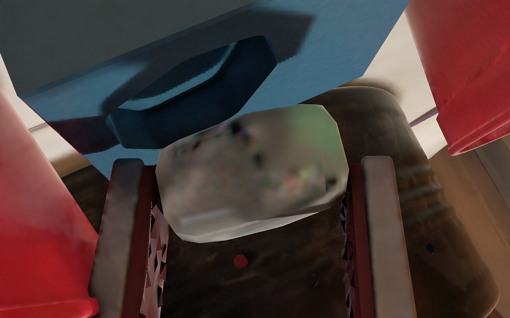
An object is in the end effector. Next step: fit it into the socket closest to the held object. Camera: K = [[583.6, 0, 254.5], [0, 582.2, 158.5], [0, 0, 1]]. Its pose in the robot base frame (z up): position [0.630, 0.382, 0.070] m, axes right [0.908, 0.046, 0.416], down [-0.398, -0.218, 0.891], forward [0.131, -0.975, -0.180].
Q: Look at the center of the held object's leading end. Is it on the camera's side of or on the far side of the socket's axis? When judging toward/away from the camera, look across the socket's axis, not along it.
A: camera's side
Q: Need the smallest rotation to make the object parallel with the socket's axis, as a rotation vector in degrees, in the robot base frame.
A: [-1, 11, 0]
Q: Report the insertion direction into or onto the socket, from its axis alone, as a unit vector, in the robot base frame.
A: [0.00, 0.00, -1.00]
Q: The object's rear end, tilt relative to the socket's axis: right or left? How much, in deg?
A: left, 12°
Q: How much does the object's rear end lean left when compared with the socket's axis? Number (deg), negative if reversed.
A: 12
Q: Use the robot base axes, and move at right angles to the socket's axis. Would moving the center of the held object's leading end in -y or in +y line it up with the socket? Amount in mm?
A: -y, 2.5 mm
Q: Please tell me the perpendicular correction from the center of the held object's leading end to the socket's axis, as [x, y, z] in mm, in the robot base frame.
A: [-4.9, -2.5, 0.0]
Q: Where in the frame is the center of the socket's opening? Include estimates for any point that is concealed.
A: (197, 102)
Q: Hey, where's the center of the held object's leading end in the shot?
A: (242, 139)
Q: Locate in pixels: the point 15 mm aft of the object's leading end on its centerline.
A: (260, 214)
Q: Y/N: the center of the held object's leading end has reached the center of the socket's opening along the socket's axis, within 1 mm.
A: no
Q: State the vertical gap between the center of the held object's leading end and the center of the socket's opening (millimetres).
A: 11.1 mm
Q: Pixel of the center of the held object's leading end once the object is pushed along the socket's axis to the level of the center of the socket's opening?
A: (219, 89)
